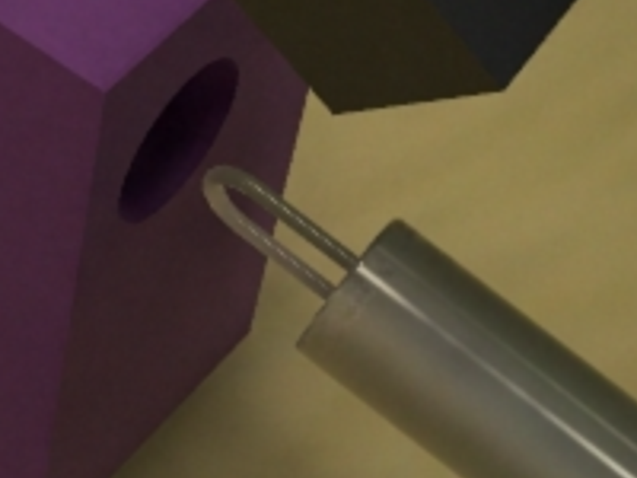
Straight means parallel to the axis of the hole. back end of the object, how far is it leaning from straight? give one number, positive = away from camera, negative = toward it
+11°

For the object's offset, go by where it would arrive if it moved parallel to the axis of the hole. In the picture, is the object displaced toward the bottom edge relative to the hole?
Yes

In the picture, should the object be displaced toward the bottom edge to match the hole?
No

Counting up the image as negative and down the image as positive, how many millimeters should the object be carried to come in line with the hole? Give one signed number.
-1.4 mm

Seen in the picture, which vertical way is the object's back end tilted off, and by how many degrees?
Down, 4°
